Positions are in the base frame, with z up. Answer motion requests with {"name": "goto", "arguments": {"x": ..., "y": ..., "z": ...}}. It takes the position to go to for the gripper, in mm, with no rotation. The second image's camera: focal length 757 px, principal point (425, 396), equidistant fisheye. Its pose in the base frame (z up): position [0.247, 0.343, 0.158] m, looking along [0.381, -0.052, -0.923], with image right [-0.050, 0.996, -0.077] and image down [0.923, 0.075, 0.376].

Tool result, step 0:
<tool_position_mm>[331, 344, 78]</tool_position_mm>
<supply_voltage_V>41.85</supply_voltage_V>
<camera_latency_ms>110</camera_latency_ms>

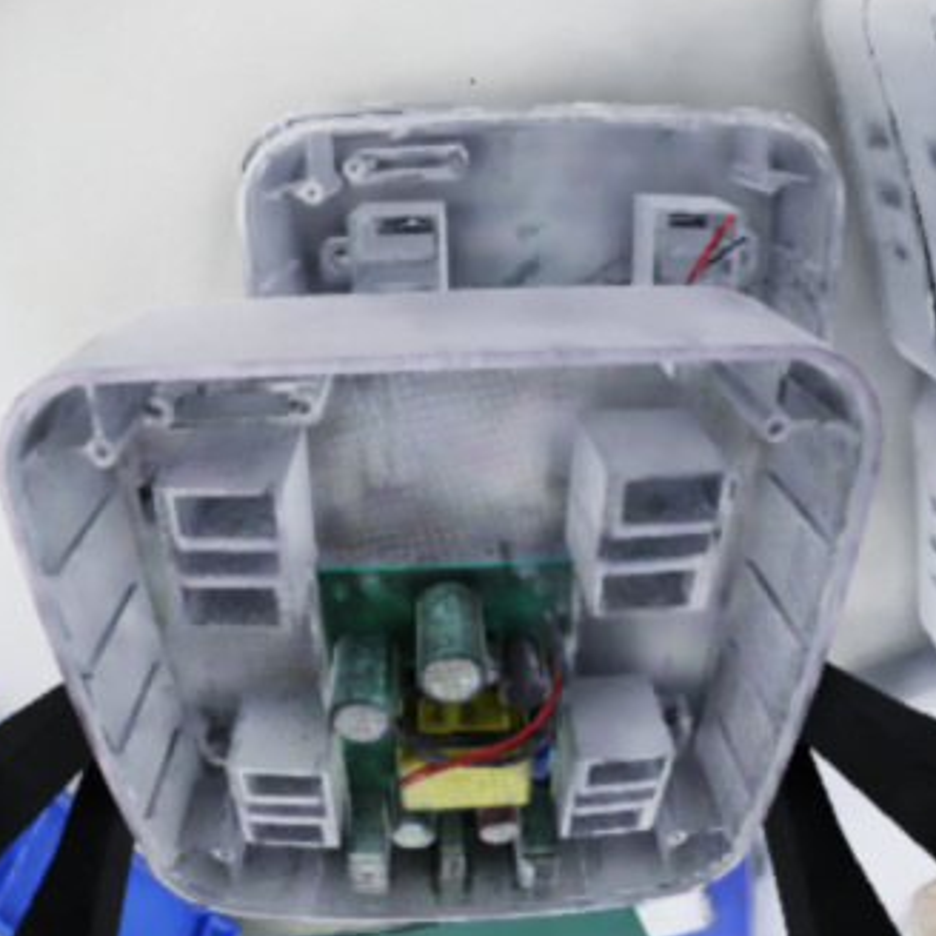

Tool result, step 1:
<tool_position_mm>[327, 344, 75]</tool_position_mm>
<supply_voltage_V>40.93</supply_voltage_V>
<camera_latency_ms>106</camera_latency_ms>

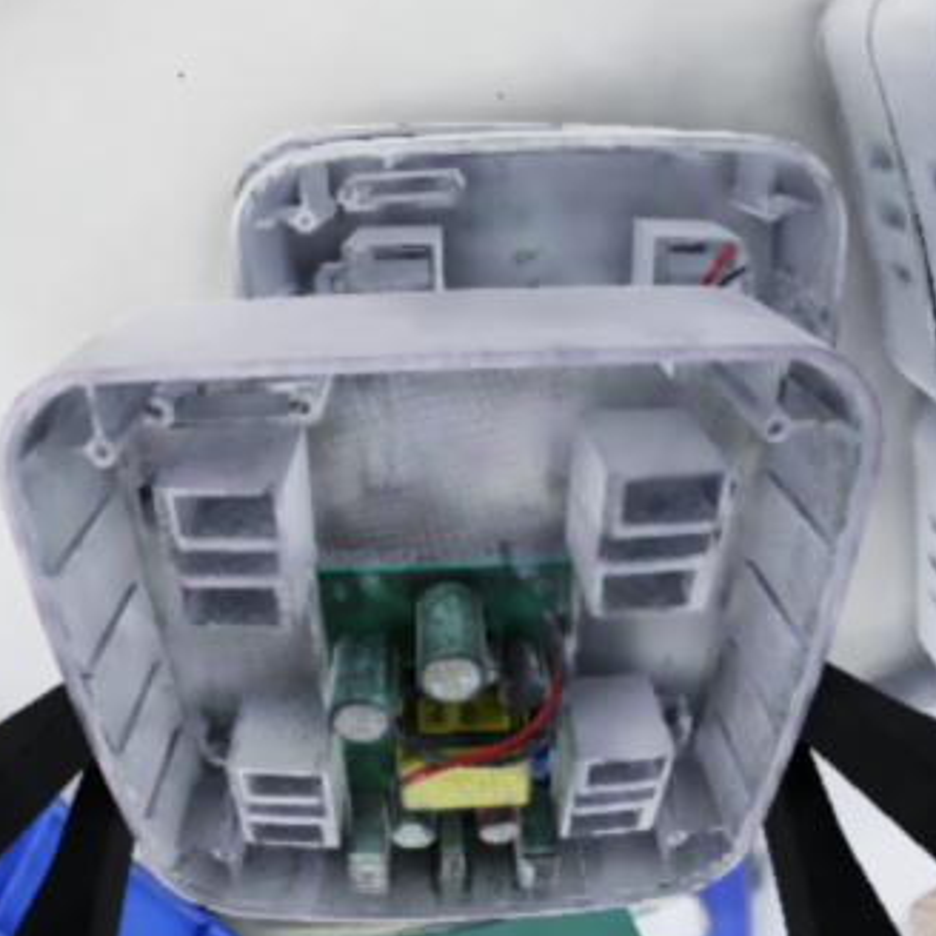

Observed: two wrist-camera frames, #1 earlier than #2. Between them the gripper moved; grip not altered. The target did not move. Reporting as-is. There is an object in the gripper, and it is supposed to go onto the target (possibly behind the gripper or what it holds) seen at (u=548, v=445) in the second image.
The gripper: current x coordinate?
327

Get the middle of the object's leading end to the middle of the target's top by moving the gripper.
{"name": "goto", "arguments": {"x": 309, "y": 358, "z": 54}}

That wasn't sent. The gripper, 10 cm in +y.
{"name": "goto", "arguments": {"x": 327, "y": 444, "z": 75}}
